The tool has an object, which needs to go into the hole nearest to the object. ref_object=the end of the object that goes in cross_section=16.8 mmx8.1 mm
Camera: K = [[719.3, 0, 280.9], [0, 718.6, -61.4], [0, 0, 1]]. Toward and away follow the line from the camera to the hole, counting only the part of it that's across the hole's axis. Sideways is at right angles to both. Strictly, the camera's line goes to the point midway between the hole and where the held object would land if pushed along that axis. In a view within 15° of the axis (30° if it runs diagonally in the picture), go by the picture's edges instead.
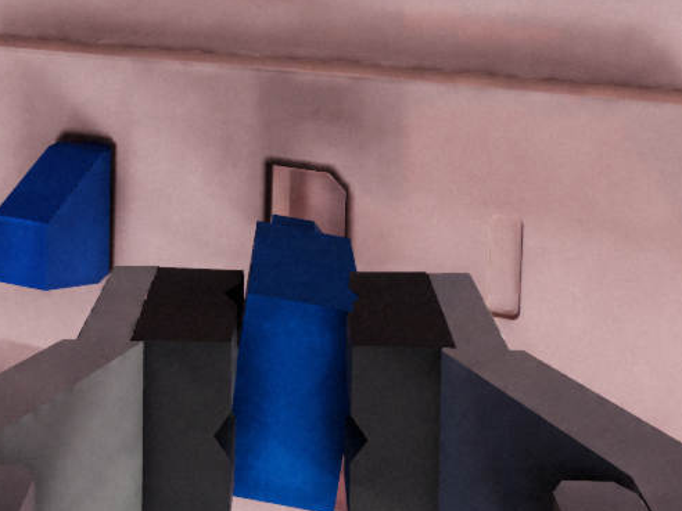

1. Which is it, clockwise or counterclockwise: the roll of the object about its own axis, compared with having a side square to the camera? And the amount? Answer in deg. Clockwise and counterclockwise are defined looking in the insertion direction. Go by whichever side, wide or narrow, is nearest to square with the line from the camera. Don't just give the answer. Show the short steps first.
Across its leading end, its midline runs from (262, 272) to (319, 283)
Square to the camera, that would run from (261, 277) to (319, 278)
So it's rolled about 9° clockwise
=> Clockwise, 9 degrees
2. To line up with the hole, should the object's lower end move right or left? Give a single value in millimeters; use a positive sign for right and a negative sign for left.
-1.0
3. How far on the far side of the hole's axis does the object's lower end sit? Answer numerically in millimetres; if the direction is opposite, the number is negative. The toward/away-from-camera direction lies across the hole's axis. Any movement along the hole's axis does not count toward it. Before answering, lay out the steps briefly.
Leading end at (290, 277), hole at (306, 236)
Gap along the axis ≈ 9.5 mm
Pushed straight in, it lands at (307, 248)
Its miss has a component of 9.5 px to the far side
Scale that way ≈ 6.32 px/mm
Offset = 9.5 / 6.32 = 1.5 mm
=> 1.5
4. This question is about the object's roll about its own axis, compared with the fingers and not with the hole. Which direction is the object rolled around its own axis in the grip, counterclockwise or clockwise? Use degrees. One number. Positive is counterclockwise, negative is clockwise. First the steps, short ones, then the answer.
Across its leading end, its midline runs from (262, 272) to (319, 283)
Square in the fingers, that would run from (261, 277) to (319, 278)
So it's rolled about 9° clockwise
=> -9
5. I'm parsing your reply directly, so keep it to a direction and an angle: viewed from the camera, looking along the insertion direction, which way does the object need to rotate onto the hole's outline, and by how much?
counterclockwise 8°
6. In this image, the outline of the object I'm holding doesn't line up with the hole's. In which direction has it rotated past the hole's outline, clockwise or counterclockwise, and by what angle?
Clockwise, 8°.
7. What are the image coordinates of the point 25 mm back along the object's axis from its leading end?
(288, 402)
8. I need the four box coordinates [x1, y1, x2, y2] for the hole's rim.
[268, 167, 345, 304]
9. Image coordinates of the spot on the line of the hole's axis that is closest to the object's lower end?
(289, 264)
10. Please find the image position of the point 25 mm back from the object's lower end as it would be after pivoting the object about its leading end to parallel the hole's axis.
(227, 389)
